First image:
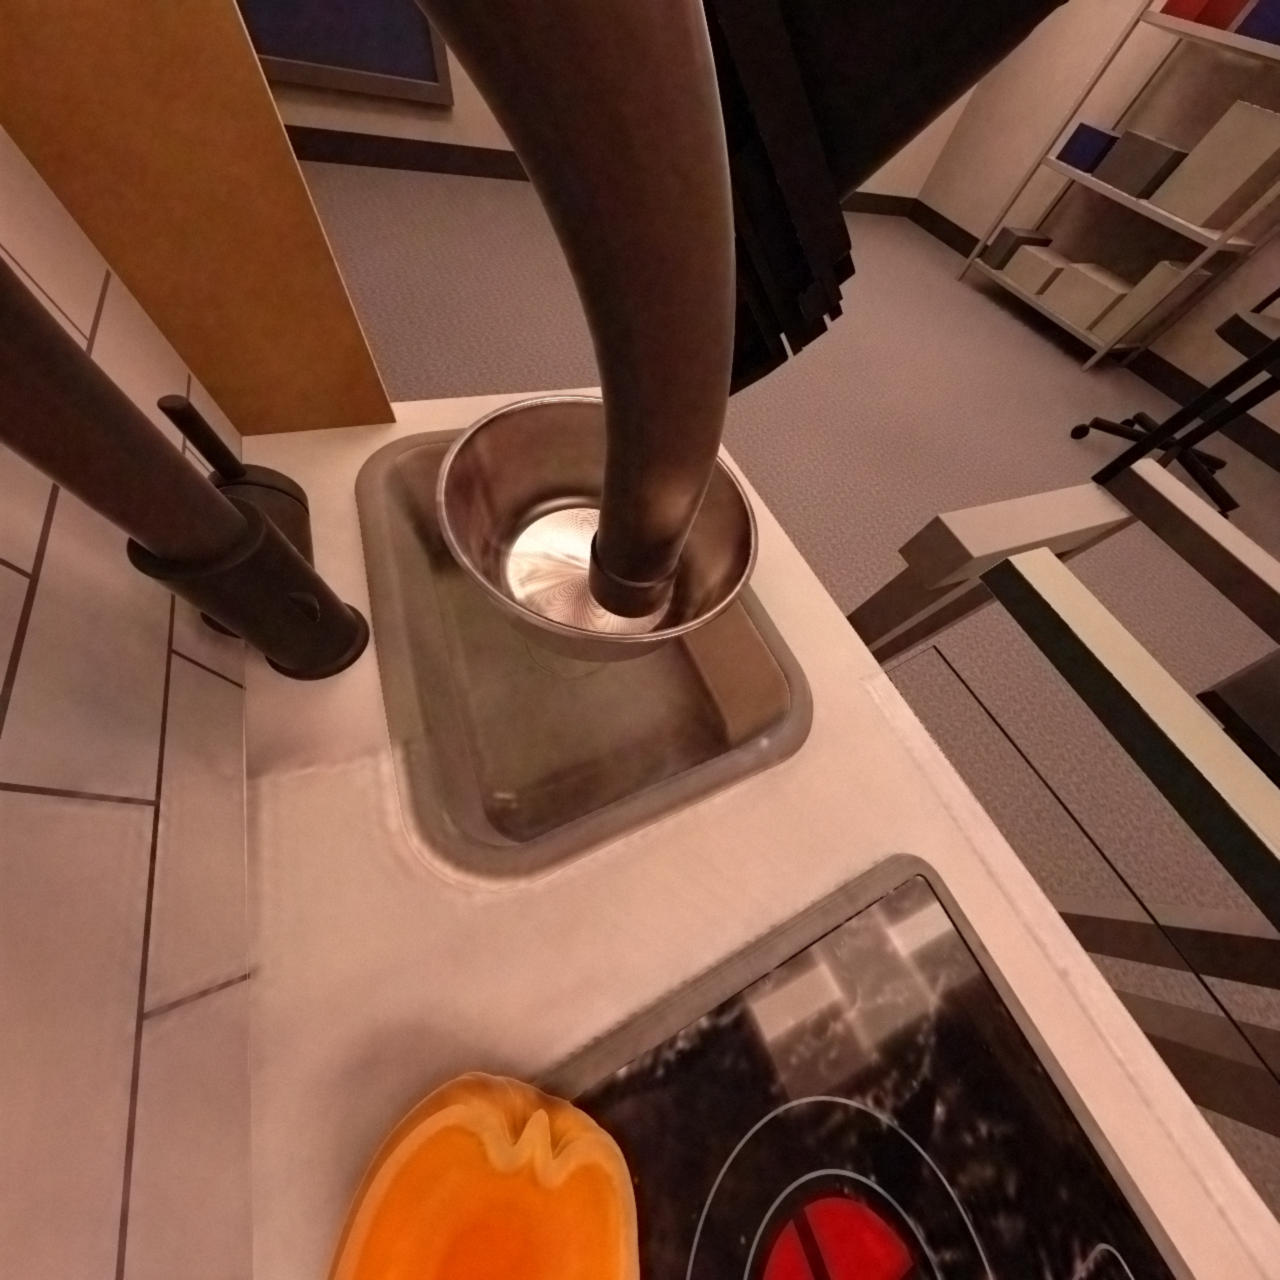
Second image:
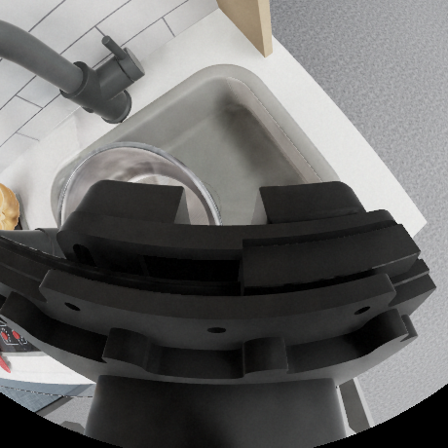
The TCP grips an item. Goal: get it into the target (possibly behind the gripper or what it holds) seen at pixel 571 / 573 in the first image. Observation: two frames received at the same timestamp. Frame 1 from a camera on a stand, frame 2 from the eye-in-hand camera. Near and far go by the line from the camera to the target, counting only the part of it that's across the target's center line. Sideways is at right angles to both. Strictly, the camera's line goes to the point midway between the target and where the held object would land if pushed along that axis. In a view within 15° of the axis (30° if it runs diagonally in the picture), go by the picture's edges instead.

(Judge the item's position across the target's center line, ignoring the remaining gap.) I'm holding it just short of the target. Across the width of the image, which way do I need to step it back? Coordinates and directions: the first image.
To the left.
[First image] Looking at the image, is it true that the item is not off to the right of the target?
No
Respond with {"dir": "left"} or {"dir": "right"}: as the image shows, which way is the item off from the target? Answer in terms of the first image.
{"dir": "right"}
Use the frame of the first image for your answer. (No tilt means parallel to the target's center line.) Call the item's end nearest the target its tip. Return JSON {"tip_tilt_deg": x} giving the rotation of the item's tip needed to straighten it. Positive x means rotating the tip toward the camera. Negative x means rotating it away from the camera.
{"tip_tilt_deg": 2}
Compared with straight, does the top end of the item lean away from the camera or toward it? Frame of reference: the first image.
toward
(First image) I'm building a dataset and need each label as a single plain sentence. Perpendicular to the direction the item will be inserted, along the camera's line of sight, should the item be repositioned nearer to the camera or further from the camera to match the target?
It should be repositioned further from the camera.
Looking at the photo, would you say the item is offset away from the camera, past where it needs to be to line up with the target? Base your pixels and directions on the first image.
No
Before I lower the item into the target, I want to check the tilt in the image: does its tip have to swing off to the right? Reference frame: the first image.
Yes
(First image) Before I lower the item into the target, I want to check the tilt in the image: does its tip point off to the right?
No
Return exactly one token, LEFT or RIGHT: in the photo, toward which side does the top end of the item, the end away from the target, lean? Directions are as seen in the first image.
RIGHT
